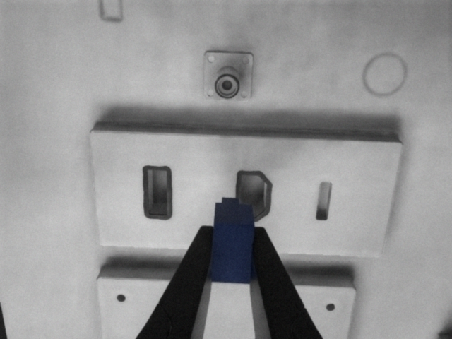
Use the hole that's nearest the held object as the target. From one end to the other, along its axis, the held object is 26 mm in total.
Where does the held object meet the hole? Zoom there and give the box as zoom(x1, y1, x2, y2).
zoom(160, 160, 320, 320)
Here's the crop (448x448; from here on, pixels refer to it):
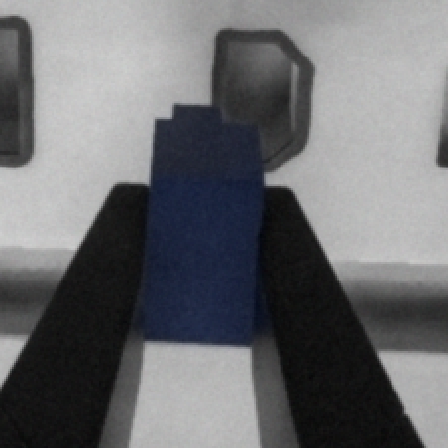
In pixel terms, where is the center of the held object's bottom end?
(201, 163)
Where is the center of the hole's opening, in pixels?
(260, 103)
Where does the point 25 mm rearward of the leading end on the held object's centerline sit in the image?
(201, 256)
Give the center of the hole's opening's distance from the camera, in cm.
18.3 cm
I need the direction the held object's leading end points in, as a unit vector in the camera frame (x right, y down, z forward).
[0.01, -0.32, 0.95]
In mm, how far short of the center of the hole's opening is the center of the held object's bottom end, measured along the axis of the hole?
13.2 mm
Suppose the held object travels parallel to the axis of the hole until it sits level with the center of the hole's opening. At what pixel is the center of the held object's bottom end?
(202, 117)
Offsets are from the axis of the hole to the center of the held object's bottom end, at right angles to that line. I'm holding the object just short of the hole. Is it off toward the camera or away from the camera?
It's off away from the camera.
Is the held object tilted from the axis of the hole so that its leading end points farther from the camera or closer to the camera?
farther
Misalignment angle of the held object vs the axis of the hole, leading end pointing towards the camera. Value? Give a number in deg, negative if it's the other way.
-4
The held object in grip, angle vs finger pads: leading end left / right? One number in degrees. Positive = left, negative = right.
0
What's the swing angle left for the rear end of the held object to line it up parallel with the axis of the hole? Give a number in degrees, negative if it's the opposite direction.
1
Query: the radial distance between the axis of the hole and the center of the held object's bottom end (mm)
8.4 mm
